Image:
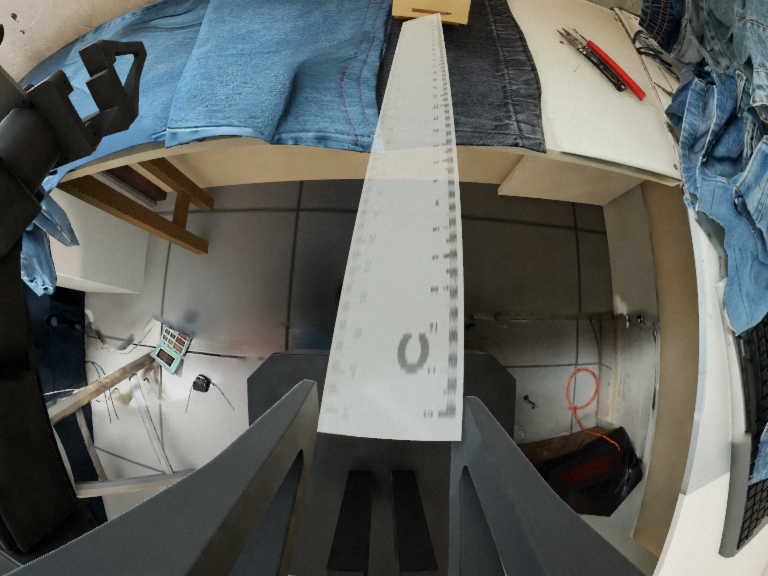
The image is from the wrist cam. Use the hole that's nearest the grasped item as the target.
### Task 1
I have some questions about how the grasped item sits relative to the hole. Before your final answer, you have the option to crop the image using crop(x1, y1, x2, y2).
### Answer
crop(370, 0, 480, 110)
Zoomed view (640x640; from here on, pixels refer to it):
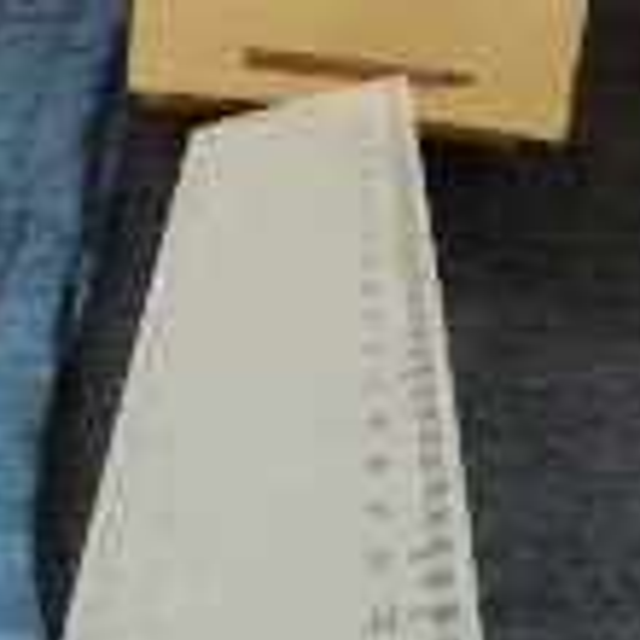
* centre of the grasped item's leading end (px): [300, 105]
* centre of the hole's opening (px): [358, 70]
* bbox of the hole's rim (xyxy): [242, 47, 474, 89]
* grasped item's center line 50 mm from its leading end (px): [295, 186]
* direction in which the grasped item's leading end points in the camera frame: [0.10, -0.86, 0.51]
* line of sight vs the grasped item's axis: 13°
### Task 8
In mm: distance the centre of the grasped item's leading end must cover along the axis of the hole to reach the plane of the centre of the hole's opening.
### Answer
Unclear from nearly end-on: about 0 to 29 mm. A look from the side would settle it.
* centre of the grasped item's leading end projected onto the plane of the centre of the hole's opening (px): [299, 100]
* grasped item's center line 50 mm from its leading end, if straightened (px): [309, 155]
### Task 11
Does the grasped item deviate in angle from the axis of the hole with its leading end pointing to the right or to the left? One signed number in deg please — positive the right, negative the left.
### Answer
2
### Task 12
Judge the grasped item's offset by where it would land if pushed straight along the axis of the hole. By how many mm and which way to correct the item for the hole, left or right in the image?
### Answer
8.7 mm right
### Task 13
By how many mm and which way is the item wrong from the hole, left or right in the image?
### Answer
8.7 mm left
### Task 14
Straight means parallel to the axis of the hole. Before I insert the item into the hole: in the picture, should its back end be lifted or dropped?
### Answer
Lifted
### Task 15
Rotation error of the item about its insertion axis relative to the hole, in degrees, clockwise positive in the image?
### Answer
-24
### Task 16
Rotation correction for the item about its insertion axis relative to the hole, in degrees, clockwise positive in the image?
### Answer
+24
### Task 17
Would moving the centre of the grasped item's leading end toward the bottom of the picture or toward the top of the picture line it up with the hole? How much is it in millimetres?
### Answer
up, 5.8 mm
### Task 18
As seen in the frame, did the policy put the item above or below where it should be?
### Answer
Below
